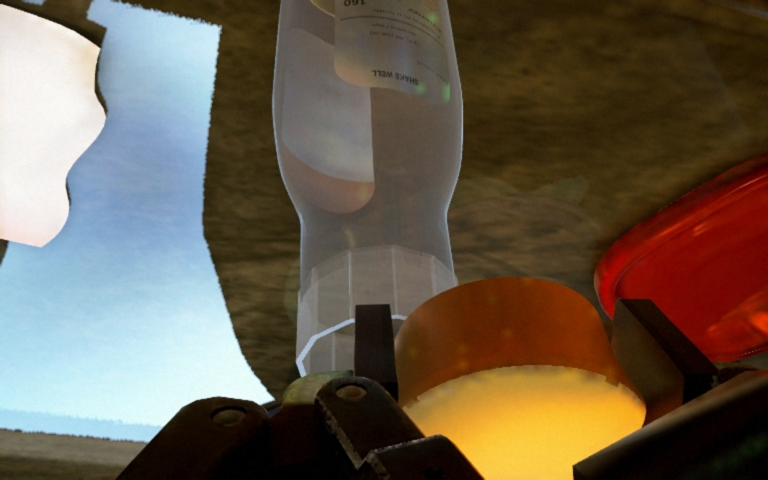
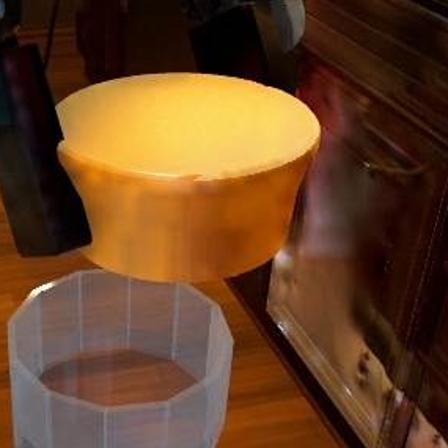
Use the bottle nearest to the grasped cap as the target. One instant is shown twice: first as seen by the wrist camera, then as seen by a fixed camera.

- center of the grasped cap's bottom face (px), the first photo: (497, 344)
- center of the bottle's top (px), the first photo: (383, 364)
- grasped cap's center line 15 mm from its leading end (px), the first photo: (507, 404)
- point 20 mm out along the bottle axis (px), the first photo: (387, 442)
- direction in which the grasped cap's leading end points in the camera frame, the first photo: [-0.03, -0.72, 0.70]
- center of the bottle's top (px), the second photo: (118, 329)
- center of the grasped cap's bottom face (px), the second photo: (176, 223)
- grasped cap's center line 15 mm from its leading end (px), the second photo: (177, 157)
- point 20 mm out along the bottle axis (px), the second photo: (119, 236)
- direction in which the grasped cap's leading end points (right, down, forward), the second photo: [0.02, 0.87, 0.49]
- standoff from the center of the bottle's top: 6.3 mm
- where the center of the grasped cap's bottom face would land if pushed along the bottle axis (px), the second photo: (175, 248)
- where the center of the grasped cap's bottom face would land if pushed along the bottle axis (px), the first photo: (493, 321)

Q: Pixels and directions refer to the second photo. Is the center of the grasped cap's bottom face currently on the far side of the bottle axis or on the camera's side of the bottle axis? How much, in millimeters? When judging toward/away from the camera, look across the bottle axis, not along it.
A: 27.6 mm to the far side

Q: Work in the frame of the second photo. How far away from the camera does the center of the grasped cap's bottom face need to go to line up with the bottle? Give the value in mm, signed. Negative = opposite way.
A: -27.6

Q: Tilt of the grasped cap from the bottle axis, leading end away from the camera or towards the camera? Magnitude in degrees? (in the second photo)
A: 2.0° towards

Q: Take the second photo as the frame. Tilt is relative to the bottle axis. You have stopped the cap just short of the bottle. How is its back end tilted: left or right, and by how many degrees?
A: Left, 2.1°

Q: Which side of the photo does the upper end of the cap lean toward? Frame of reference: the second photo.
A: The left.

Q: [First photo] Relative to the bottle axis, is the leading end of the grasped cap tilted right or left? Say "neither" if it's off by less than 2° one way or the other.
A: neither
